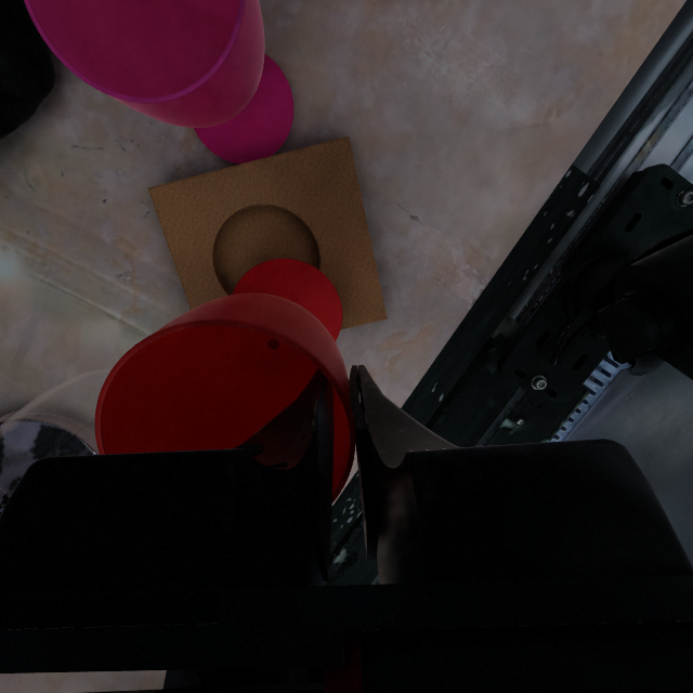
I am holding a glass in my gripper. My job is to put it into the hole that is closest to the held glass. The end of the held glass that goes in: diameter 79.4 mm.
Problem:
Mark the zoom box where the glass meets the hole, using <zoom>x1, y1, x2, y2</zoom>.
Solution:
<zoom>110, 100, 450, 440</zoom>
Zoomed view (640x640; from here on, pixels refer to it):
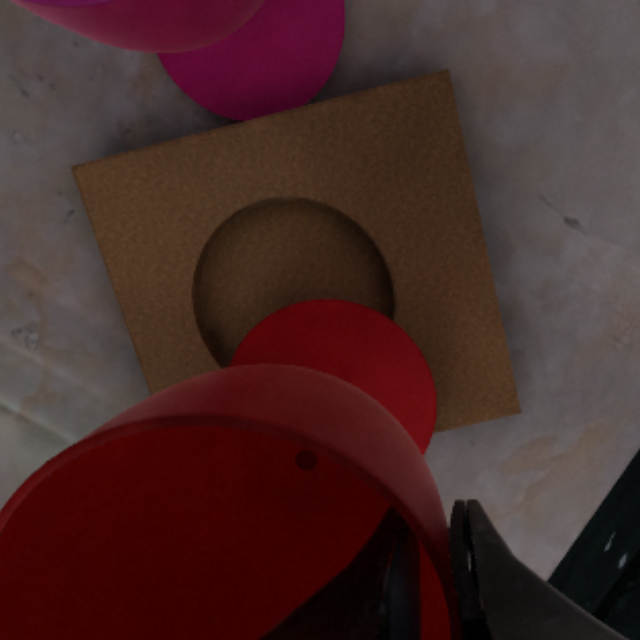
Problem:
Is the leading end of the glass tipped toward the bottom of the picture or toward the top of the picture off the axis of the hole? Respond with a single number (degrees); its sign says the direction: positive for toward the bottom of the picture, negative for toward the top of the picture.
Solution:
-3
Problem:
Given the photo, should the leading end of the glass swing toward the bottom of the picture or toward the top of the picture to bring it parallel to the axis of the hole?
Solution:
down
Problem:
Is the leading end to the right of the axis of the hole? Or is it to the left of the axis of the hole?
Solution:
right
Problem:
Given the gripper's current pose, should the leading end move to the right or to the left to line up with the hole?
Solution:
left
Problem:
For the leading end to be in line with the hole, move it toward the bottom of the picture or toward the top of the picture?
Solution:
up
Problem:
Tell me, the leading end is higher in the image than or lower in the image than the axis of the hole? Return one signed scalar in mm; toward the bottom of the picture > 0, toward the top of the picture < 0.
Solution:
35.3
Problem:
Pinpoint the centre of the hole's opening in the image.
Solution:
(293, 303)
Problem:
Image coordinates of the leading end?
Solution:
(331, 405)
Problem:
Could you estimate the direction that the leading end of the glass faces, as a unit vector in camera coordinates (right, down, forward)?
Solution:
[-0.03, -0.32, 0.95]
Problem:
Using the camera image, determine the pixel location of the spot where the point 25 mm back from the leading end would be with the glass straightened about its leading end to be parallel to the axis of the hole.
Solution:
(321, 420)
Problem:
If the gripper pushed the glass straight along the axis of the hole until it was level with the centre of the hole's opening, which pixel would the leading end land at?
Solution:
(341, 389)
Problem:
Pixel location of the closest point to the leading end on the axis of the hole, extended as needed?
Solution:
(277, 310)
